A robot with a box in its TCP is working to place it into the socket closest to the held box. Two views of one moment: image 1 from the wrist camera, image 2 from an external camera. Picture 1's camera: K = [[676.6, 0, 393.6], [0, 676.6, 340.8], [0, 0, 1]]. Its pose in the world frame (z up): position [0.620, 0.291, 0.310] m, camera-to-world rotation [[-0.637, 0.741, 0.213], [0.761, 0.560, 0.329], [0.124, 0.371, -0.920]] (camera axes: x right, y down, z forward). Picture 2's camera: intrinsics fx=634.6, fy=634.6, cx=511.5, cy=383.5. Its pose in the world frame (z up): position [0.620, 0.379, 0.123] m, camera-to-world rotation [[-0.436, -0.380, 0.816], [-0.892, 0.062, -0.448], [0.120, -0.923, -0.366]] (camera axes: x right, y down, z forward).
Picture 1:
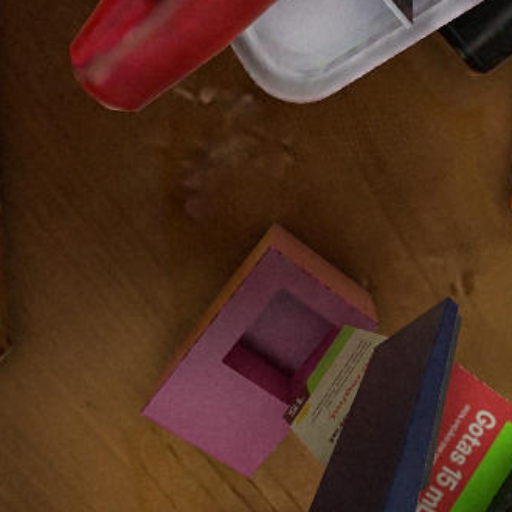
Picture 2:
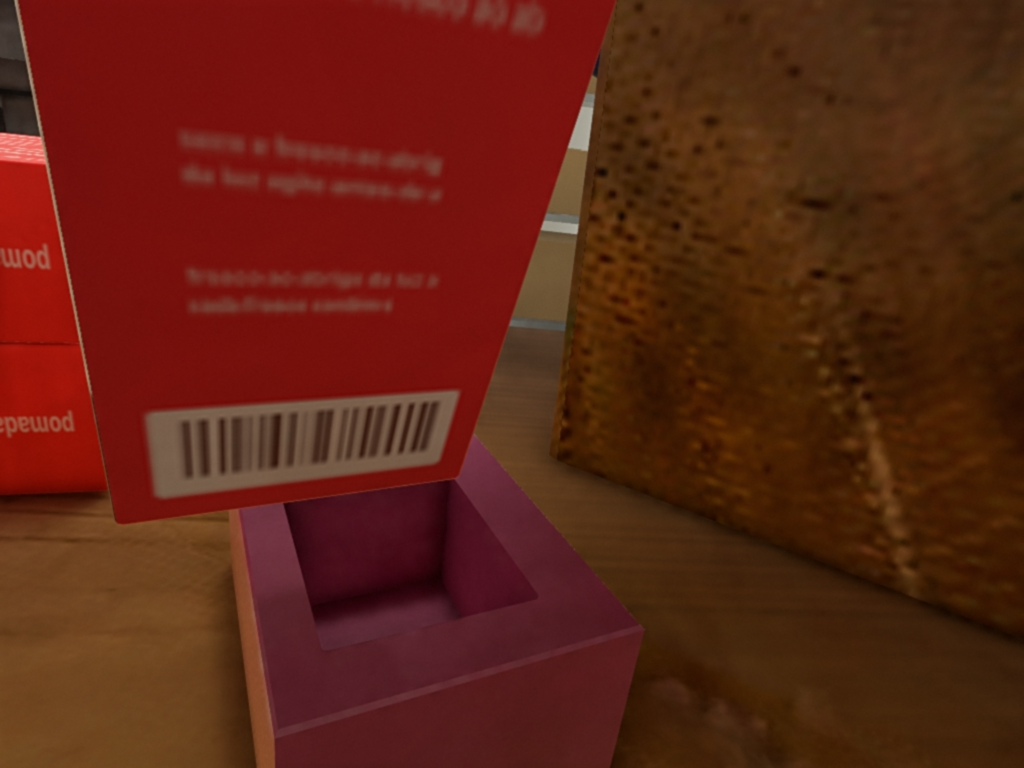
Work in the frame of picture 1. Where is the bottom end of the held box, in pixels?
[350, 395]
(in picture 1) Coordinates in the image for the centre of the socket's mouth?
[285, 348]
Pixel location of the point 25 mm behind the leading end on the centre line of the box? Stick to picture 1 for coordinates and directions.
[370, 408]
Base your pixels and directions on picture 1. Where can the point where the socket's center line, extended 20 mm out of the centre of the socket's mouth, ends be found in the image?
[283, 368]
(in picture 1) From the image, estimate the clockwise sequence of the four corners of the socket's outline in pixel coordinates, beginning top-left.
[280, 286], [348, 334], [289, 406], [220, 361]
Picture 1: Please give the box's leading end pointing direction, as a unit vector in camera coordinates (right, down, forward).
[-0.32, -0.10, 0.94]
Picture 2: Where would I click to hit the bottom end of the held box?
[279, 373]
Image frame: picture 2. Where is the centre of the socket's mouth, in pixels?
[400, 543]
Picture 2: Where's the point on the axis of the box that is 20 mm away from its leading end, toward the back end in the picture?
[288, 224]
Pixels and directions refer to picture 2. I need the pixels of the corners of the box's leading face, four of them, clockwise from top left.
[121, 280], [375, 283], [460, 480], [114, 529]
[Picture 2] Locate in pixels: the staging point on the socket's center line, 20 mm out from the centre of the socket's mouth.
[407, 440]
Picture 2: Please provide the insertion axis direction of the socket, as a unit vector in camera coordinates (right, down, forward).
[-0.12, 0.92, 0.37]
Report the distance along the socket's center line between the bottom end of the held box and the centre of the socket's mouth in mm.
37.6 mm
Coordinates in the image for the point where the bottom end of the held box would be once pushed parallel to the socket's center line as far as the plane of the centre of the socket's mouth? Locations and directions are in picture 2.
[283, 619]
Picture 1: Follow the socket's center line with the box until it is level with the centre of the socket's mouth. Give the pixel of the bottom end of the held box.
[344, 354]
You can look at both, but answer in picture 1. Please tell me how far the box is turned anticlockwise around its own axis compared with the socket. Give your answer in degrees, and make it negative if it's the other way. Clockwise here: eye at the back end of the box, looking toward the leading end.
+1
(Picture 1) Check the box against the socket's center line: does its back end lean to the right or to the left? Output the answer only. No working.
right
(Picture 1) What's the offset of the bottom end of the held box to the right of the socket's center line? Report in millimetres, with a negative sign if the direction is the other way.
+23.9
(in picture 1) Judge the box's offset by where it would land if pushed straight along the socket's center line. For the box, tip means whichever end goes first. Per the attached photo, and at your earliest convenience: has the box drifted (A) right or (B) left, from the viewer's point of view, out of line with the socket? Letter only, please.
A
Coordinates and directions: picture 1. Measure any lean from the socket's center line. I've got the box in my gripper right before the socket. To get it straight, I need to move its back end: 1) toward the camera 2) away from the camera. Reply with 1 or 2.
2
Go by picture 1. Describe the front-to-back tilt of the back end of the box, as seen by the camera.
Leaning toward the camera
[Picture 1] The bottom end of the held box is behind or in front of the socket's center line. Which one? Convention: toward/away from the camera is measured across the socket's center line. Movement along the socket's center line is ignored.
behind
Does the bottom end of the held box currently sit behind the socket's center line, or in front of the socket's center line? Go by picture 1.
behind
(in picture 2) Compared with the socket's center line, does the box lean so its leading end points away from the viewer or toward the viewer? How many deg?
19 degrees away
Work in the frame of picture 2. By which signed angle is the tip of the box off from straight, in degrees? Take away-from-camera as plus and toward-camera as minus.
+19°
